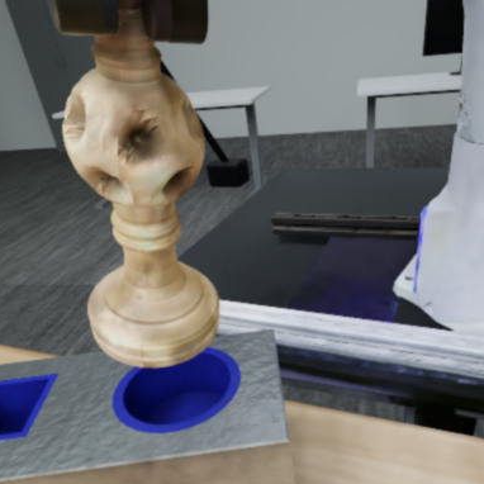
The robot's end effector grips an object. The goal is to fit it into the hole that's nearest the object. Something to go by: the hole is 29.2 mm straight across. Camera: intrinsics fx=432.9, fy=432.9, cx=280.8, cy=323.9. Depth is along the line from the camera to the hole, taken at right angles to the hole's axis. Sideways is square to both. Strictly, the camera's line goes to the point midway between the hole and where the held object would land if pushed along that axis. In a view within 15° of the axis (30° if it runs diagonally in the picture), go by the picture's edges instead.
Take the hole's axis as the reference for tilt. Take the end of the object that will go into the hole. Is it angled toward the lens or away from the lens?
Away from the lens
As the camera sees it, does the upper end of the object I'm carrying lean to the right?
Yes
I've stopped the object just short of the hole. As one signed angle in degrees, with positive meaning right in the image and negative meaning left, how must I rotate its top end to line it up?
-7°
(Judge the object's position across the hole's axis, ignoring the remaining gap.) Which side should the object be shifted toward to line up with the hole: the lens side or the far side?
the far side
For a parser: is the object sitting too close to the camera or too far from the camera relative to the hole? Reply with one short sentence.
It is too close to the camera.
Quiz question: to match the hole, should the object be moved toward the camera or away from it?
Away from it
